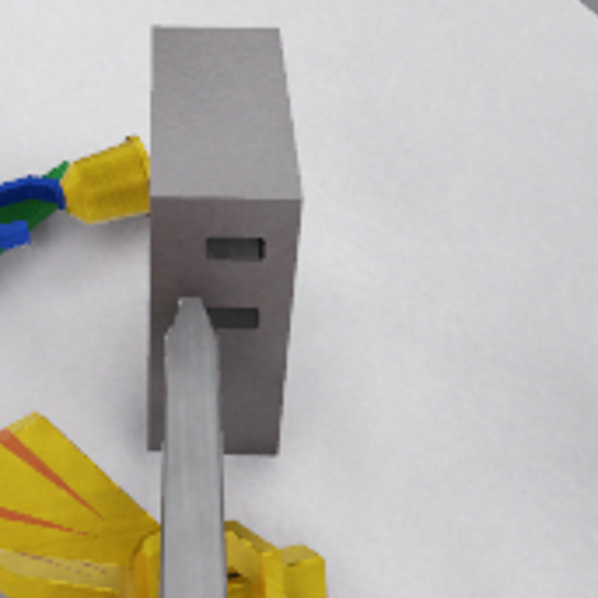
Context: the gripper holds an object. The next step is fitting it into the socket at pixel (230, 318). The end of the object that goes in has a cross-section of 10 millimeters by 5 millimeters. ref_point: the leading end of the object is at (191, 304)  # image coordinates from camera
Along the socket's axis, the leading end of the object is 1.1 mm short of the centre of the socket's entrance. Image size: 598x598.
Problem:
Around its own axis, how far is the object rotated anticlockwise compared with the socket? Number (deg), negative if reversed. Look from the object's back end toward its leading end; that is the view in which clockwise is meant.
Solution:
2

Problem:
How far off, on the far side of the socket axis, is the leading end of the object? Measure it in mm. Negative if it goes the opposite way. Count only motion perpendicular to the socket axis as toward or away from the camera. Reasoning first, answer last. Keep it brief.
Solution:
Leading end at (191, 304), socket at (230, 318)
Gap along the axis ≈ 1.1 mm
Pushed straight in, it lands at (191, 300)
Its miss has a component of 18.3 px nearer to the camera
Scale that way ≈ 3.47 px/mm
Offset = 18.3 / 3.47 = 5.3 mm
Final answer: -5.3

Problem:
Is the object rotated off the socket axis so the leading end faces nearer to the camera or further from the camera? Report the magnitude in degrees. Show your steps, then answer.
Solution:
If it were straight, the object would be seen about 49° from end-on
It's seen about 40° from end-on
Its back end leans 49 - 40 = 9° nearer to the camera, so its leading end points further from the camera
Final answer: further, 9°
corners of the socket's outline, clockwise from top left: (202, 306), (260, 308), (258, 329), (202, 328)
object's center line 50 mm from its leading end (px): (192, 515)
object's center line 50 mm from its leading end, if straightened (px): (198, 548)
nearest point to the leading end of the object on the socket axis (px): (231, 322)
